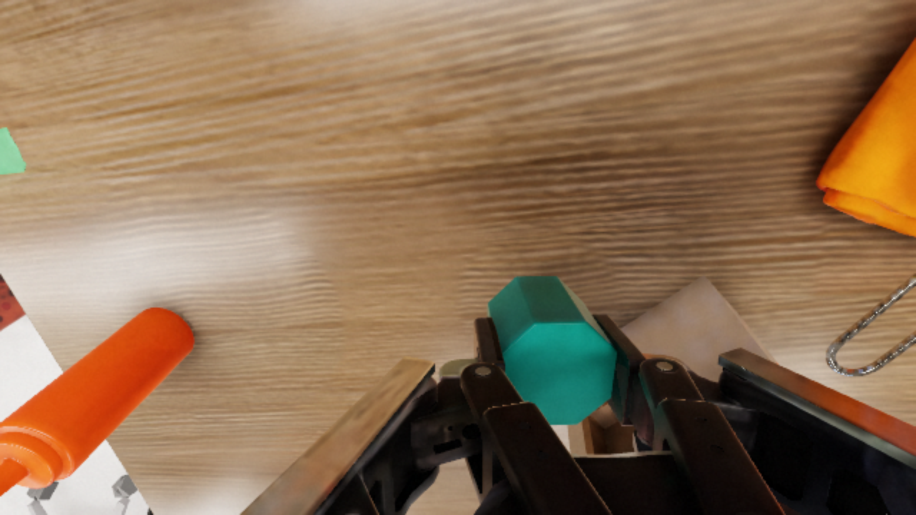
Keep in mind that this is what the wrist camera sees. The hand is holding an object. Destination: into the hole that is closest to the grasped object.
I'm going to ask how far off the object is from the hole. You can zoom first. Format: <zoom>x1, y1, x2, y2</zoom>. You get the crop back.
<zoom>390, 135, 770, 515</zoom>
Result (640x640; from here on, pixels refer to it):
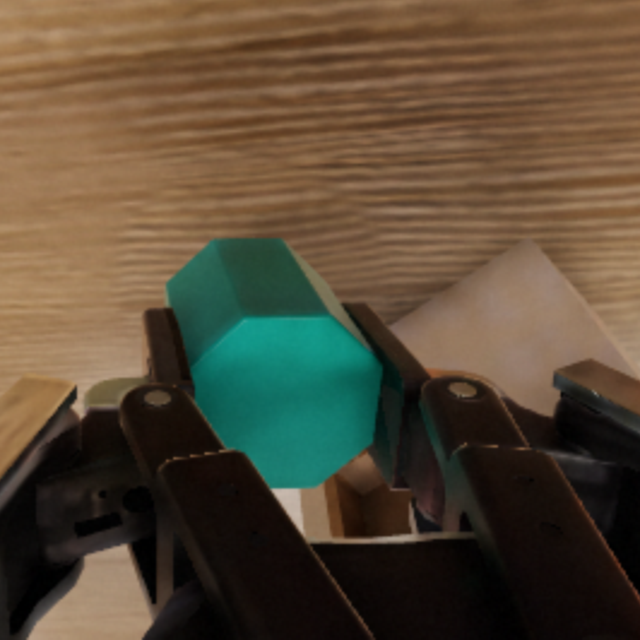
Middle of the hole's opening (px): (417, 502)
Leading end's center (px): (318, 406)
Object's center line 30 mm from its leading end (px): (224, 319)
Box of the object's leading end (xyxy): [266, 334, 384, 494]
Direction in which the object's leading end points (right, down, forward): [0.71, 0.66, 0.23]
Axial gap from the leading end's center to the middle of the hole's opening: 33.0 mm
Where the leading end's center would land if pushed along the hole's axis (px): (412, 496)

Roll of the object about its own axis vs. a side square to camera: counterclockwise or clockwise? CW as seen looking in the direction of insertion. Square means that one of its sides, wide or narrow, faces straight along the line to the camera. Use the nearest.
Clockwise

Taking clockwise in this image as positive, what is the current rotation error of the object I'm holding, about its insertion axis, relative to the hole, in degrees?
-11°

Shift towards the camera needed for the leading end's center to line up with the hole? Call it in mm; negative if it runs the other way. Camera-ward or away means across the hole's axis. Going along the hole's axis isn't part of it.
2.4

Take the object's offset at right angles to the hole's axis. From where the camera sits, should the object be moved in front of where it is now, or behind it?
in front

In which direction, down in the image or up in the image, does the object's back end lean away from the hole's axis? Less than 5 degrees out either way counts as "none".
none

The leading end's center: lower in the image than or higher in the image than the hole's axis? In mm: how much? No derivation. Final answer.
Higher, 0.2 mm

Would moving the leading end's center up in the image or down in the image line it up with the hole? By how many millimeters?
Down, 0.2 mm
